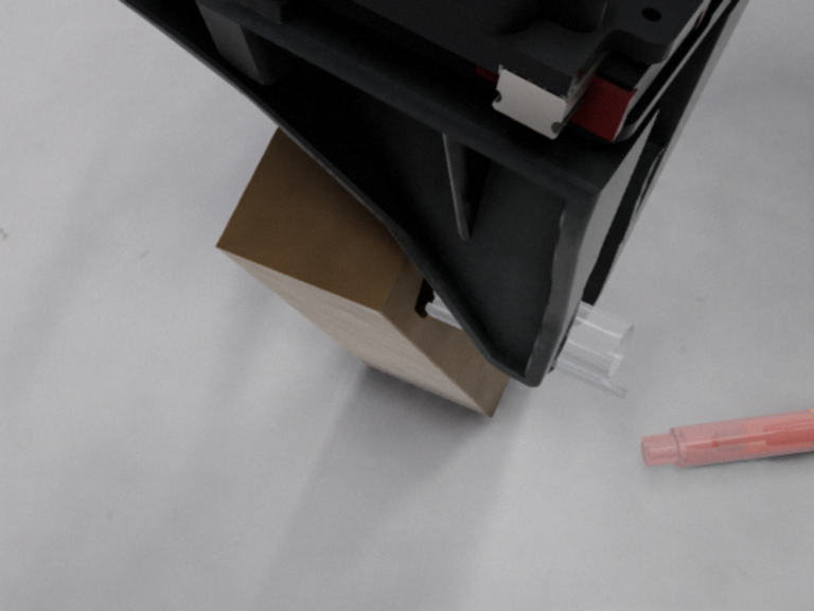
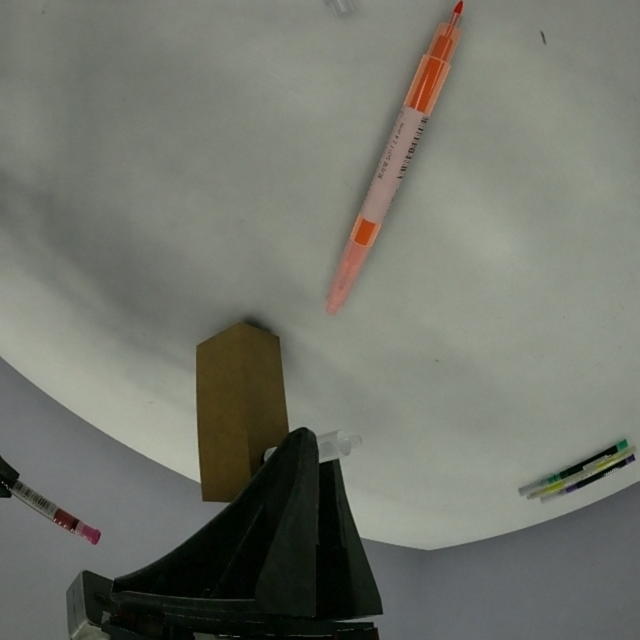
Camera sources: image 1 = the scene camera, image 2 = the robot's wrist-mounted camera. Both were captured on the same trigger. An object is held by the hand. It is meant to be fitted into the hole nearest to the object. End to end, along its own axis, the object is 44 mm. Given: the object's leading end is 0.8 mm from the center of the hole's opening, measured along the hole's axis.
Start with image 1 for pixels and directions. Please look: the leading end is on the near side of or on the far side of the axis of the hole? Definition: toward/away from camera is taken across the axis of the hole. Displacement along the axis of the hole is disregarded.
Far side
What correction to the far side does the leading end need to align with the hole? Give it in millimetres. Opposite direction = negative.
-2
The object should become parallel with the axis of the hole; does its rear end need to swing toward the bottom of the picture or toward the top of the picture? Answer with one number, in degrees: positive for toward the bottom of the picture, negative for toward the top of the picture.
-4
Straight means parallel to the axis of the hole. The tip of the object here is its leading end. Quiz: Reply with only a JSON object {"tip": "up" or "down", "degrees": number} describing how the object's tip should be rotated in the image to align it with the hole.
{"tip": "down", "degrees": 4}
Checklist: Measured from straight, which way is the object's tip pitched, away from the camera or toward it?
The tip is pitched 3° toward the camera.
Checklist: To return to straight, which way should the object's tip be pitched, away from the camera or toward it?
The tip should be pitched 3° away from the camera.
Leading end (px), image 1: (443, 280)
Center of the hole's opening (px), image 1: (437, 275)
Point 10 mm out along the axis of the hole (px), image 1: (480, 291)
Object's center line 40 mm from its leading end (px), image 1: (619, 359)
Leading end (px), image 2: (274, 460)
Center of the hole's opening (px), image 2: (274, 464)
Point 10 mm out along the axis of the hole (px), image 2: (289, 462)
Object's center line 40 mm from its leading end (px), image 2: (346, 442)
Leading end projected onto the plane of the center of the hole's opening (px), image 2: (273, 460)
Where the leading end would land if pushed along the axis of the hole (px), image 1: (440, 279)
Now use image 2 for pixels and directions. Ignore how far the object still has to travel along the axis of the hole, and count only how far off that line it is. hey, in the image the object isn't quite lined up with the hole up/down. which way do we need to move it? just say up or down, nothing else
down
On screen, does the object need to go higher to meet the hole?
No
